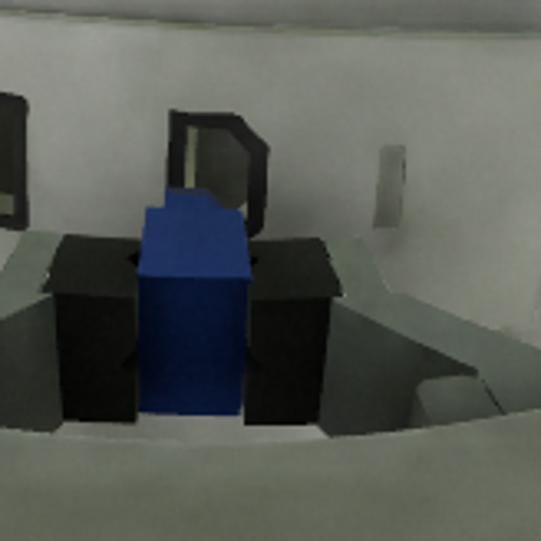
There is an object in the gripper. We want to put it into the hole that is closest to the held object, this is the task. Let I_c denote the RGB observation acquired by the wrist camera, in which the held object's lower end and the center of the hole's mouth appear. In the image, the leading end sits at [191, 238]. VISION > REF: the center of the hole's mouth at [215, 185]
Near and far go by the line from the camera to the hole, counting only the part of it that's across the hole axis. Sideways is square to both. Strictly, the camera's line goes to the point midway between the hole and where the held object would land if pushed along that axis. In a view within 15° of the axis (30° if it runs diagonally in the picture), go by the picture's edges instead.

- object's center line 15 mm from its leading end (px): [191, 297]
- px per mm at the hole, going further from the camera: 6.0
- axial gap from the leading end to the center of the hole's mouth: 12.1 mm
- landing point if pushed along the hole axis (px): [203, 210]
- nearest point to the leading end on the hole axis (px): [204, 210]
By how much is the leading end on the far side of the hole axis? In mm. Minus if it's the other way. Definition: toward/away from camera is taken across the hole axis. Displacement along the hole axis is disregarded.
4.8
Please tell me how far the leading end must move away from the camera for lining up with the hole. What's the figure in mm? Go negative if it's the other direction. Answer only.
-4.8
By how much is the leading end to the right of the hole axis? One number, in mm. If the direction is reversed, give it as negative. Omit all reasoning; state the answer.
-0.2
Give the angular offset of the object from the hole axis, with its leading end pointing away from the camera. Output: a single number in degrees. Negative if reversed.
-5
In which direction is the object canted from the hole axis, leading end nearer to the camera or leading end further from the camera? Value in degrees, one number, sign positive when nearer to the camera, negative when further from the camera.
5
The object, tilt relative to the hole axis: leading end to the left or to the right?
left
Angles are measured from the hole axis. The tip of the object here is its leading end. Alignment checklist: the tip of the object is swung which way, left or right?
left
